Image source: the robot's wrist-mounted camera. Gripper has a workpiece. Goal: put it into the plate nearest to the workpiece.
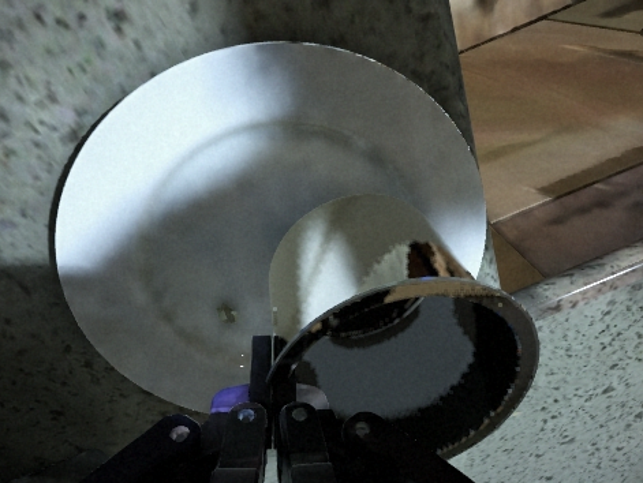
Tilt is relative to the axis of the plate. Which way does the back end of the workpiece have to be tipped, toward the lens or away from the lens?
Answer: Toward the lens
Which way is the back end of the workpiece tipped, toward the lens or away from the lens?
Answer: Away from the lens
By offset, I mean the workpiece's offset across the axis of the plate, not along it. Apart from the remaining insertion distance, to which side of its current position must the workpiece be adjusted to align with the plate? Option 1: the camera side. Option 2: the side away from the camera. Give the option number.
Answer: 2
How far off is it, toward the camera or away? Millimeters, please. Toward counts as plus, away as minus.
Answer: +2 mm
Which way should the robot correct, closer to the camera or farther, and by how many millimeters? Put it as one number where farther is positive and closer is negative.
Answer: +2 mm
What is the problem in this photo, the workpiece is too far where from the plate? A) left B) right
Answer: B
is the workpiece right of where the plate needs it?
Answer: yes
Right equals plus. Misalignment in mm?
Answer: 33 mm
